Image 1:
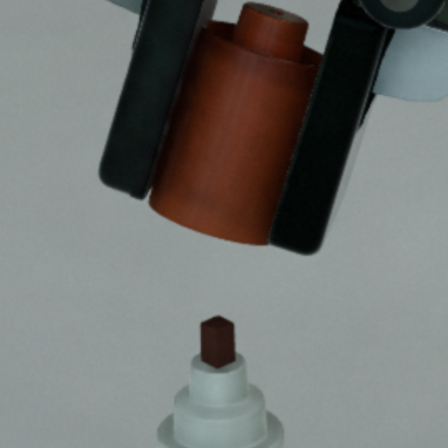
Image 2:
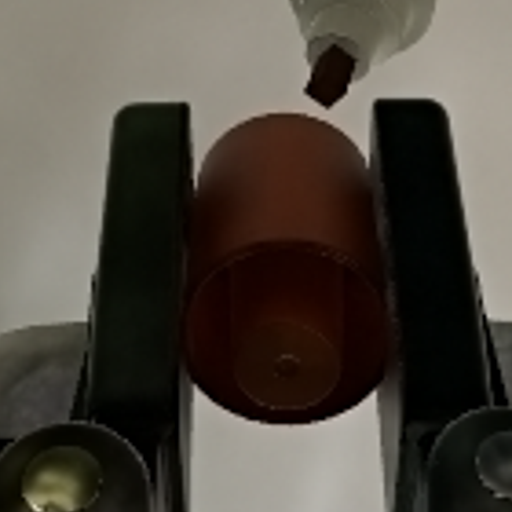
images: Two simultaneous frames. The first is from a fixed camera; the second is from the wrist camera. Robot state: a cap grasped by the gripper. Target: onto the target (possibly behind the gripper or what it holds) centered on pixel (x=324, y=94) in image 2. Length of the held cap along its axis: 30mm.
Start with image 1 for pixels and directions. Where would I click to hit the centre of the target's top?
(217, 322)
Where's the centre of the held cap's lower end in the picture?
(211, 222)
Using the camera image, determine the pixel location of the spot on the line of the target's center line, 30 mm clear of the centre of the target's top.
(211, 123)
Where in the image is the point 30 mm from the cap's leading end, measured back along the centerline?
(276, 13)
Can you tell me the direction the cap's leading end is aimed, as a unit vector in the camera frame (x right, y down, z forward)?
[-0.30, 0.93, 0.23]
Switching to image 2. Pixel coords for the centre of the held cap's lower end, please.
(284, 189)
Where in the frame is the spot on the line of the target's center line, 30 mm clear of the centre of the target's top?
(247, 299)
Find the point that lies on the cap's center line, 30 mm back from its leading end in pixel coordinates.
(287, 365)
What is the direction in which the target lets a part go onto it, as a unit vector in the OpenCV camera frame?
[0.30, -0.62, 0.72]
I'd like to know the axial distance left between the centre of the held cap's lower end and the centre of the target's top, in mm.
15 mm
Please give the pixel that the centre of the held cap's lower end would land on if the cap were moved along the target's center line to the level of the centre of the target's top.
(320, 93)
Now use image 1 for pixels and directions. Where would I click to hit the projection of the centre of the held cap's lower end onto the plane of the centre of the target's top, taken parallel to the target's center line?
(214, 321)
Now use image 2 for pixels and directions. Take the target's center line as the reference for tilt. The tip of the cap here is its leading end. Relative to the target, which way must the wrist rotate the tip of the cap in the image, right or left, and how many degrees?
Right, 10 degrees
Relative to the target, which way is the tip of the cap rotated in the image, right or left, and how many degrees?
Left, 10 degrees
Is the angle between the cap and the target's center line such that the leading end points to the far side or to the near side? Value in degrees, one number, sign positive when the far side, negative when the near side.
+21
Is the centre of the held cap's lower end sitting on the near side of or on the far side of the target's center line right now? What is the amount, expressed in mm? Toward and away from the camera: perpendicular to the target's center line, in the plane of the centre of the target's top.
0 mm
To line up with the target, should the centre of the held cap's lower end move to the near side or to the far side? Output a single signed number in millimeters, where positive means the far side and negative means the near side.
0
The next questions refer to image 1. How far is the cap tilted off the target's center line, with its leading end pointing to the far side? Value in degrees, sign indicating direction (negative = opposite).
-14
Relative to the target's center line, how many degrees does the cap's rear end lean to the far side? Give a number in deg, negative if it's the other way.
+14
